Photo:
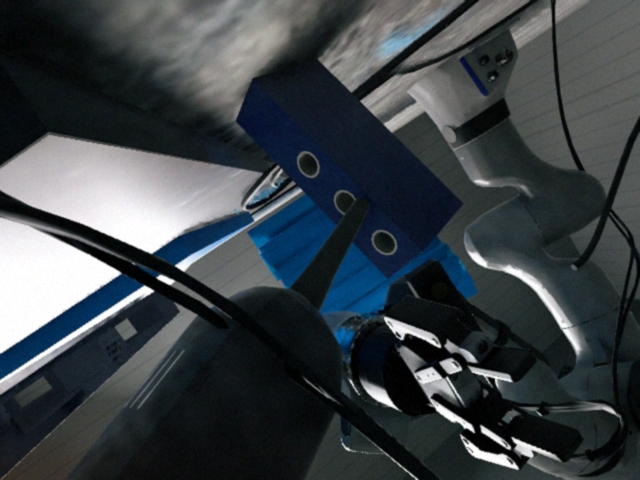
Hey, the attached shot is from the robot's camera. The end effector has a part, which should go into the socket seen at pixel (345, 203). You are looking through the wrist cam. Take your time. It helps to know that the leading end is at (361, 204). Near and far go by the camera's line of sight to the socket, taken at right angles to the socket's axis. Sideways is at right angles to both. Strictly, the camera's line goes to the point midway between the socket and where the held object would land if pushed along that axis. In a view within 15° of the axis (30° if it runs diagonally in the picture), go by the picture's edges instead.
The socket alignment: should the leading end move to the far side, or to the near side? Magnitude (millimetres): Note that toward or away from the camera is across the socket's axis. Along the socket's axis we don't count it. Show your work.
Leading end at (361, 204), socket at (345, 203)
Gap along the axis ≈ 3.6 mm
Pushed straight in, it lands at (365, 201)
Its miss has a component of 17.2 px to the near side
Scale that way ≈ 1.64 px/mm
Offset = 17.2 / 1.64 = 10.5 mm
Answer: Far side, 10.5 mm

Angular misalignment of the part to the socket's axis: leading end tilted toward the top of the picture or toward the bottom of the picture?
Up
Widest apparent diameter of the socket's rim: 24 px
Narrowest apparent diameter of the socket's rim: 17 px
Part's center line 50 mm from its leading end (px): (312, 285)
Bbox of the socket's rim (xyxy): [335, 192, 355, 213]
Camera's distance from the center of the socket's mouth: 19.8 cm
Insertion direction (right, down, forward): [0.58, -0.46, 0.67]
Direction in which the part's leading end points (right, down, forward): [0.43, -0.66, 0.61]
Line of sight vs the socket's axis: 42 degrees
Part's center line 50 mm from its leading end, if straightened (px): (293, 259)
